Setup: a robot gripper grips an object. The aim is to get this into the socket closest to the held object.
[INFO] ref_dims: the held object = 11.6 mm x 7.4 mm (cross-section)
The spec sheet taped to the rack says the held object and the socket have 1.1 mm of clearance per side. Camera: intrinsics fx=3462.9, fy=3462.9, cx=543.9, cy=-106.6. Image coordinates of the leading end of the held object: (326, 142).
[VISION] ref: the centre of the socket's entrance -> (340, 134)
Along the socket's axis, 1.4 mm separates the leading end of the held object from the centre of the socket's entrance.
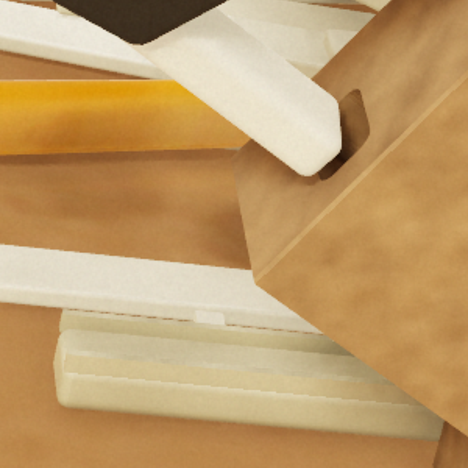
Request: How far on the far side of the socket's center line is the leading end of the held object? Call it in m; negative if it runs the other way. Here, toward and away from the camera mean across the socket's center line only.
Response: -0.0009
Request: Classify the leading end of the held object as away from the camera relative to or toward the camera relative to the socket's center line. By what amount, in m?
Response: Toward, 0.0009 m
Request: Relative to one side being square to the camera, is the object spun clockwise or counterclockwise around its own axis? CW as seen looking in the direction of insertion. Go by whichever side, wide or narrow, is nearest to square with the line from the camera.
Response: Clockwise
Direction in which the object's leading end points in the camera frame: [0.69, 0.58, 0.44]
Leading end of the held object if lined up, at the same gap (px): (332, 128)
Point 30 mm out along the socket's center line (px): (168, 5)
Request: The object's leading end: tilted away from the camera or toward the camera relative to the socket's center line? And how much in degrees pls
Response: Away, 1 degree
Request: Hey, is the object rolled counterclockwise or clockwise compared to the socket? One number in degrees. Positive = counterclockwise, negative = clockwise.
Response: -6
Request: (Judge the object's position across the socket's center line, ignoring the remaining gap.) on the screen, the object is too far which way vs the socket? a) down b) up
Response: a
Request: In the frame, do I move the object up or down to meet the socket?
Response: up
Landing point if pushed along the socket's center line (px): (333, 148)
